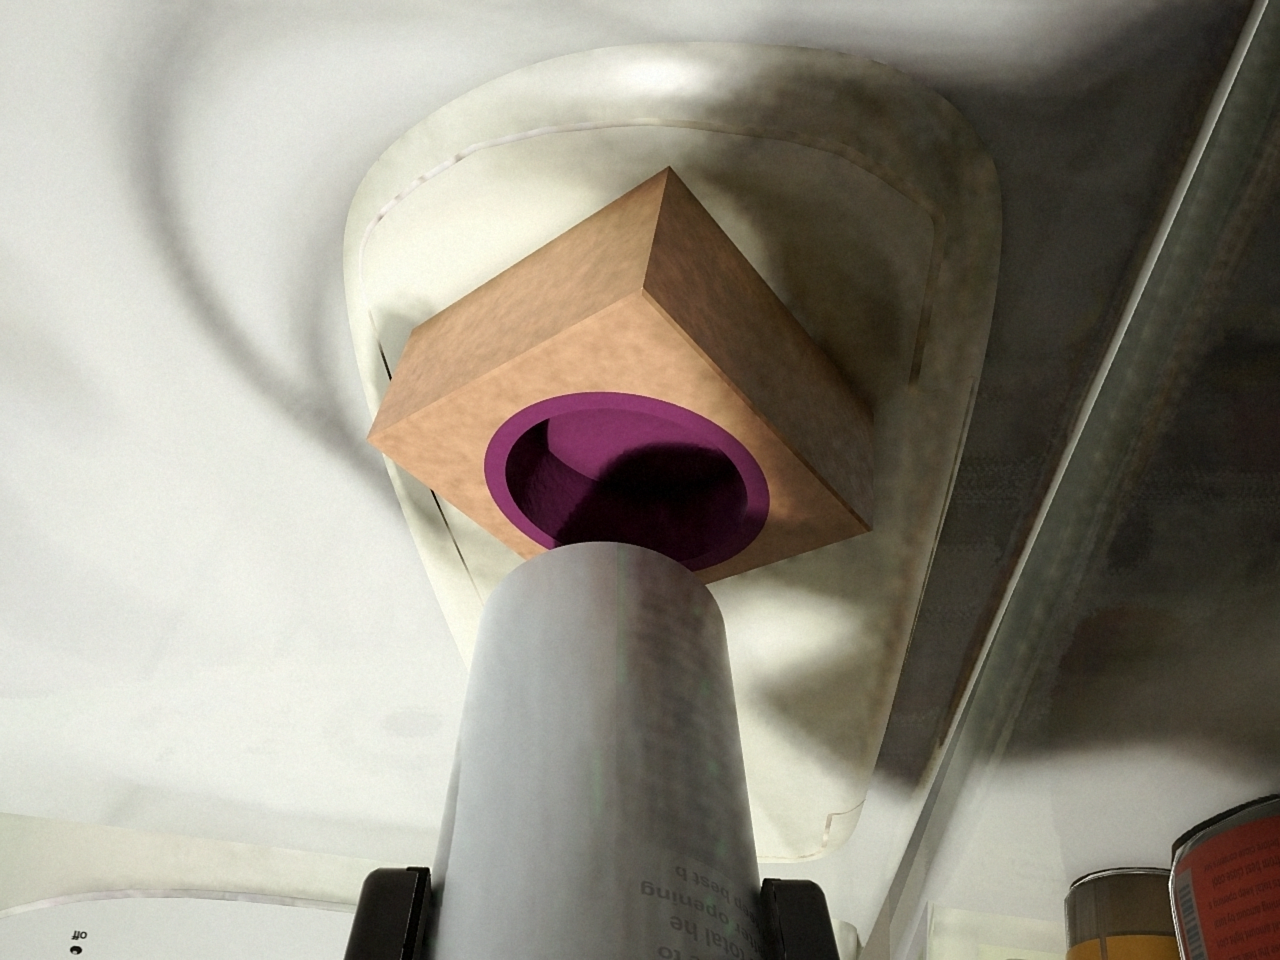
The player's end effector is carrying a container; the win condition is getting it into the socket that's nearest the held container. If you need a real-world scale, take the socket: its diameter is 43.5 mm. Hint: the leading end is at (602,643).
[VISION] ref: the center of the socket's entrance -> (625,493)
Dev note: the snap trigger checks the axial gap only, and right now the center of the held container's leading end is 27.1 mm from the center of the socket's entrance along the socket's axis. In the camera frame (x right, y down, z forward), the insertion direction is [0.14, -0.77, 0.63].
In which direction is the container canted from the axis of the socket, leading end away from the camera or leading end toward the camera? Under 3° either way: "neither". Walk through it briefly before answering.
If it were straight, the container would be seen about 60° from end-on
It's seen about 40° from end-on
Its back end leans 60 - 40 = 20° toward the camera, so its leading end points away from the camera
=> away
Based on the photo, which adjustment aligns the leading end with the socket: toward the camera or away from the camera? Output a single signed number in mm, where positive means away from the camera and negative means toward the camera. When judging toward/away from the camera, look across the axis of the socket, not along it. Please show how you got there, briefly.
Leading end at (602,643), socket at (625,493)
Gap along the axis ≈ 27.1 mm
Pushed straight in, it lands at (626,514)
Its miss has a component of 20.8 px away from the camera
Scale that way ≈ 3.36 px/mm
Offset = 20.8 / 3.36 = 6.2 mm
=> -6.2
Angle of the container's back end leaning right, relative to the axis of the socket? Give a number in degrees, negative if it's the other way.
6
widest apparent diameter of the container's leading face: 248 px
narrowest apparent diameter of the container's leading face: 192 px
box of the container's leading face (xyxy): [478, 540, 725, 733]
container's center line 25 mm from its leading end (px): (599,755)
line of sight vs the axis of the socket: 52°
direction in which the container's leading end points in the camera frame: [-0.02, -0.51, 0.86]
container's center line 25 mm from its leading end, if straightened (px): (574,786)
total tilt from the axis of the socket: 22°
